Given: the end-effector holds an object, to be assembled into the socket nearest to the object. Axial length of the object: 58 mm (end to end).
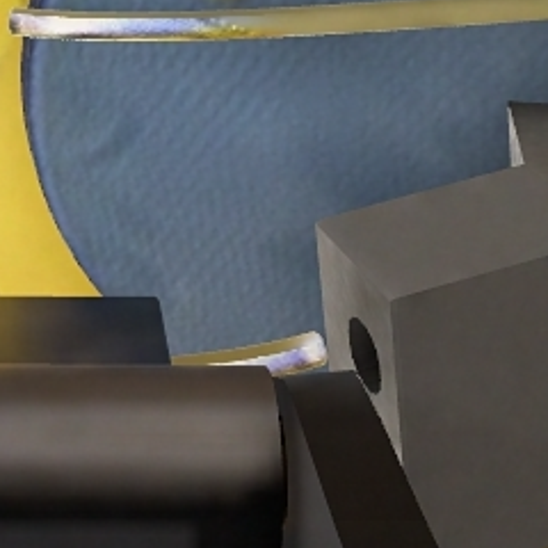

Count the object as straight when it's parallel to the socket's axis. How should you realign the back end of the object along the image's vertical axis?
Tilt it down
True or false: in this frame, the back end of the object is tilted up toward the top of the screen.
True
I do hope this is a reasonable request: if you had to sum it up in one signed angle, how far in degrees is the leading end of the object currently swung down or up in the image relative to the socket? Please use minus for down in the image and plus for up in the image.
-8°
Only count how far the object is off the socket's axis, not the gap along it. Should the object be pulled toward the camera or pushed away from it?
pushed
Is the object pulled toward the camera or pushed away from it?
pulled
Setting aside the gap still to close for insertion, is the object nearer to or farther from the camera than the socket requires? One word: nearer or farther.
nearer
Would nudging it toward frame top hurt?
Yes
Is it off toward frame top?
Yes
